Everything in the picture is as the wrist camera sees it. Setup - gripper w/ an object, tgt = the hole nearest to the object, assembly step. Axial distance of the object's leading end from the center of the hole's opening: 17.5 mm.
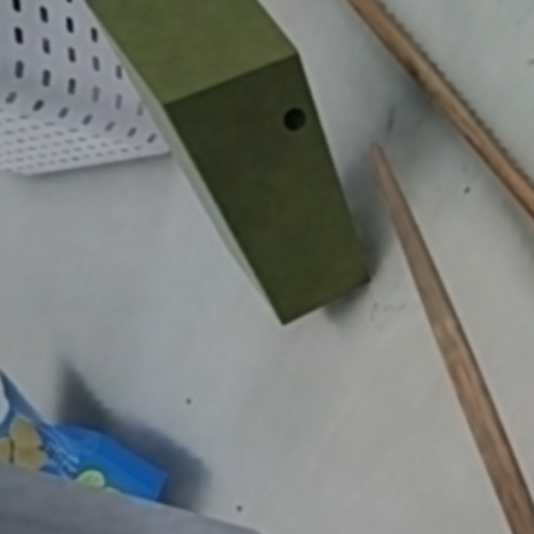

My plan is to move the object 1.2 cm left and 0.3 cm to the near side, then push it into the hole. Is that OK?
No. Swing the object's tail end 13 degrees right and 9 degrees to the far side, pivoting on its leading end. Then make that move, and push it straight in.
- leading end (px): (372, 142)
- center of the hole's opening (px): (295, 119)
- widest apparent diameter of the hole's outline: 23 px
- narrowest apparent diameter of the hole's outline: 21 px
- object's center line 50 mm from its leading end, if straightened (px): (481, 277)
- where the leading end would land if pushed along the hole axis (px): (337, 98)
